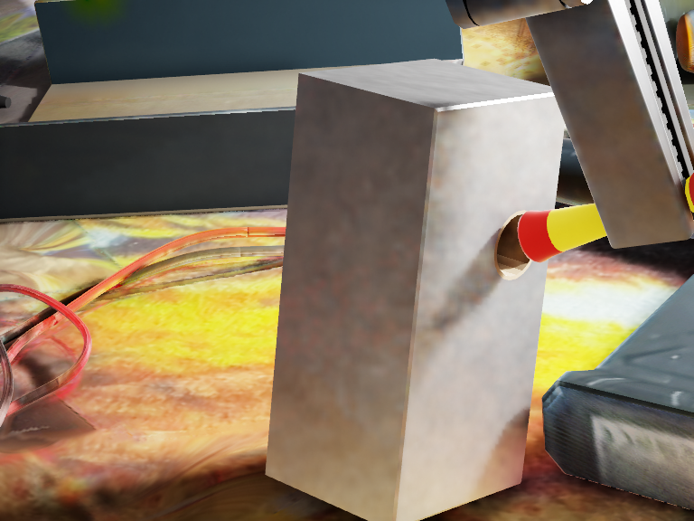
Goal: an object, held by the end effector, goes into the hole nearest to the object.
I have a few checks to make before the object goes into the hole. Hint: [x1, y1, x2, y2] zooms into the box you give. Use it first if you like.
[460, 170, 620, 330]
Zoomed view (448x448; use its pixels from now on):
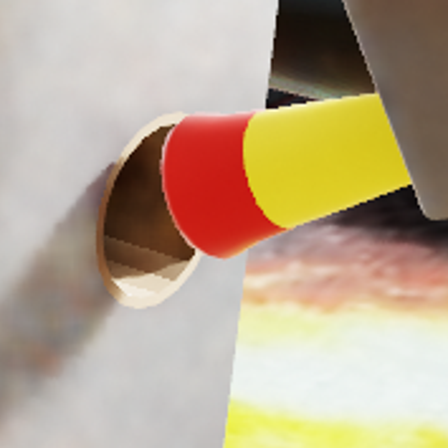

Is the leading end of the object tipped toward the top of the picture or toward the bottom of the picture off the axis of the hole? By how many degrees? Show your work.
Leading end at (193, 190)
10 mm back along its center line: (285, 166)
If it were straight, that would be at (281, 217)
The difference has a component of 50.2 px toward the top of the picture
At about 11.19 px/mm, that's 50.2 / 11.19 = 4.5 mm
Its back end leans asin(4.5 / 10) = 27° that way, so its leading end points toward the bottom of the picture
Answer: 27 degrees down

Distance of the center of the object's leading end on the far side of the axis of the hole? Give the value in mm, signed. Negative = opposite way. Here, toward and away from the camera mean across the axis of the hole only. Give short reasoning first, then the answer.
Leading end at (193, 190), hole at (159, 210)
Gap along the axis ≈ 4.5 mm
Pushed straight in, it lands at (153, 179)
Its miss has a component of 14.5 px nearer to the camera
Scale that way ≈ 6.28 px/mm
Offset = 14.5 / 6.28 = 2.3 mm
Answer: -2.3

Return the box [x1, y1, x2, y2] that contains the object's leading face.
[152, 120, 233, 261]

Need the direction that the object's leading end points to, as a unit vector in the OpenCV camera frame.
[-0.77, 0.21, 0.60]

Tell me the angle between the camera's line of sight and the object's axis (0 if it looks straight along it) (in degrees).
59
